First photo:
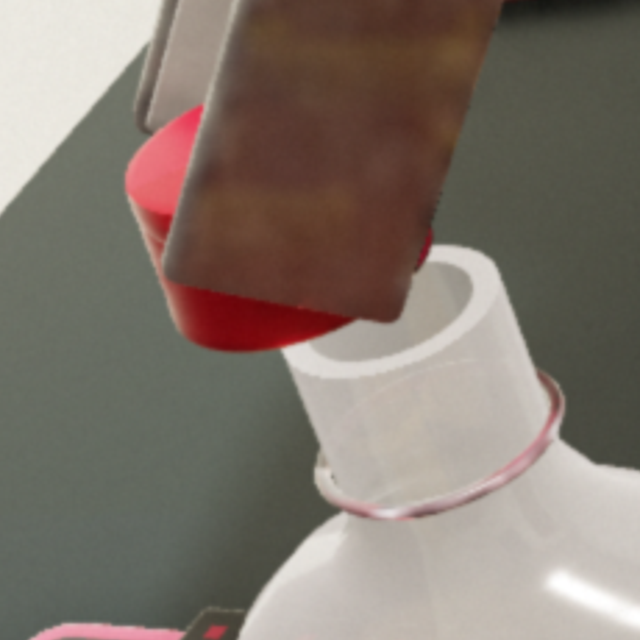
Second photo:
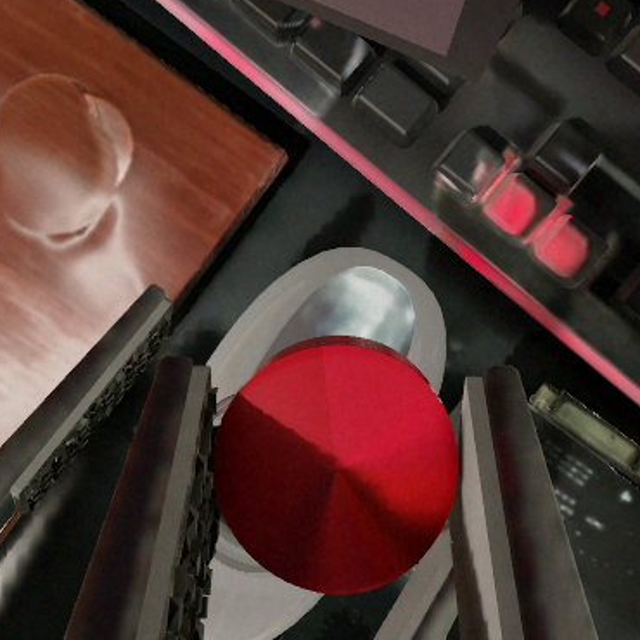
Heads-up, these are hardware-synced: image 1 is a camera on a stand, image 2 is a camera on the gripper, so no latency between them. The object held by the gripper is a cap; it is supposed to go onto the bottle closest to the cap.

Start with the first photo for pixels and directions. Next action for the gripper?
Move the cap 7.5 mm right and 11.1 mm towards the camera. Then push it straight on.
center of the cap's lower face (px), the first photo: (302, 274)
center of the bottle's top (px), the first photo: (389, 310)
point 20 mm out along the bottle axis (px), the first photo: (330, 157)
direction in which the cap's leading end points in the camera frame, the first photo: [0.34, 0.81, 0.48]
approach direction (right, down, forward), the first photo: [0.35, 0.80, 0.49]
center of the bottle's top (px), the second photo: (257, 502)
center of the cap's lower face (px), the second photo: (337, 448)
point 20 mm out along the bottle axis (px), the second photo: (241, 532)
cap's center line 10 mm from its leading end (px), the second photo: (336, 459)
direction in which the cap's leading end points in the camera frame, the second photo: [-0.01, 0.03, 1.00]
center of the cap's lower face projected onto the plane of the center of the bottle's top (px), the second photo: (337, 446)
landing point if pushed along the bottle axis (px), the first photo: (308, 291)

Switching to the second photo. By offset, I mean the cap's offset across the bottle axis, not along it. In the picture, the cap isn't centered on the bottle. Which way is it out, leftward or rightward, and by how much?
Rightward, 11.0 mm

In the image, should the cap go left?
Yes
